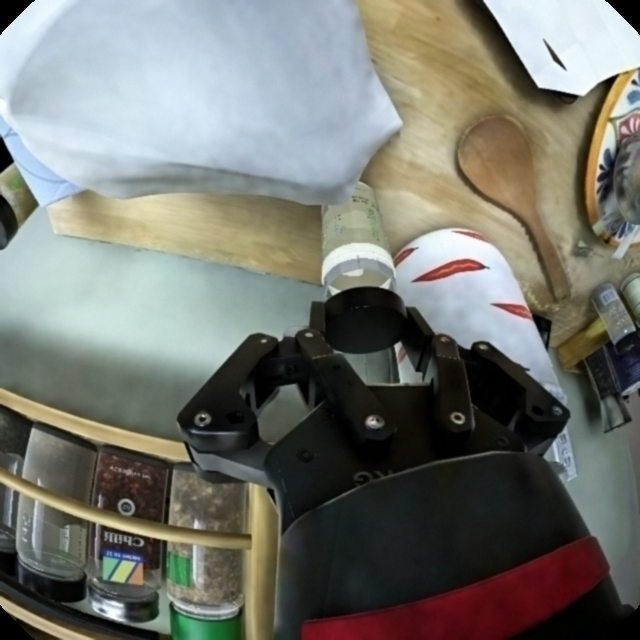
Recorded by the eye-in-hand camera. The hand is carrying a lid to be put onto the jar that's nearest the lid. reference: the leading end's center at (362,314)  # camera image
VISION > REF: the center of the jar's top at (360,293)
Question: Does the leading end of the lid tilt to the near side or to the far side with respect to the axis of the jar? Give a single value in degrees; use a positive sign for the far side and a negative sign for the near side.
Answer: 0
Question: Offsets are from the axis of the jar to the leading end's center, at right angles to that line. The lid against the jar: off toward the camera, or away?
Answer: away
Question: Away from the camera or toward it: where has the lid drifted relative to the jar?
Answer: Away from it
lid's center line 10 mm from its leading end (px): (364,328)
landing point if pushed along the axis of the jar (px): (360,295)
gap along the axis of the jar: 14.5 mm
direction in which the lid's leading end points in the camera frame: [-0.01, -0.82, 0.57]
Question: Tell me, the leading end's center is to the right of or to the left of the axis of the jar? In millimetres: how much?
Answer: 0.2 mm left
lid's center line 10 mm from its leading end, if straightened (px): (364,328)
